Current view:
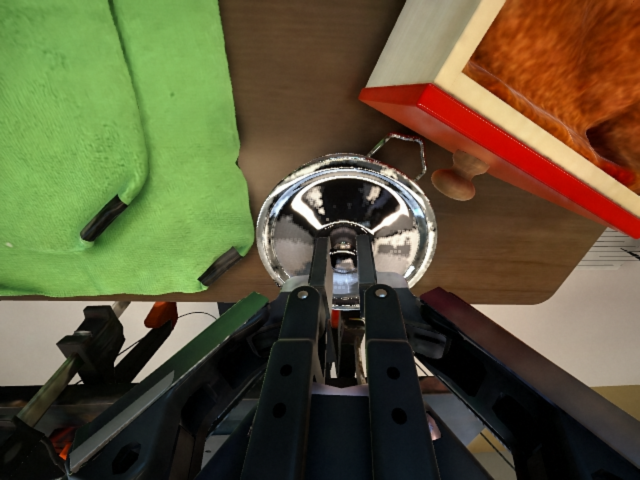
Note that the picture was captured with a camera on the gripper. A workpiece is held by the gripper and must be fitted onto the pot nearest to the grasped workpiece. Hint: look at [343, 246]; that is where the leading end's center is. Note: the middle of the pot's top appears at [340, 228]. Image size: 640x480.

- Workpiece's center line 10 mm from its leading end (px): [343, 257]
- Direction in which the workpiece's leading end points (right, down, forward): [0.08, -0.53, 0.84]
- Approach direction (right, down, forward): [-0.05, -0.53, 0.85]
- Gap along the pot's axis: 31.4 mm
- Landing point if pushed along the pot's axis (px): [337, 221]
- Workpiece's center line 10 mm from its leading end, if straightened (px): [346, 257]

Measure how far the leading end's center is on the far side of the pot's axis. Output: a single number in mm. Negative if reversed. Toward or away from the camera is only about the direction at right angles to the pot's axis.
-6.1

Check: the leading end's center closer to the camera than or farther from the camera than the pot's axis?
Closer

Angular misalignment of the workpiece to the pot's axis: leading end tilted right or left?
Right

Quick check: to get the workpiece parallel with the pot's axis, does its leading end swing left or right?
Left
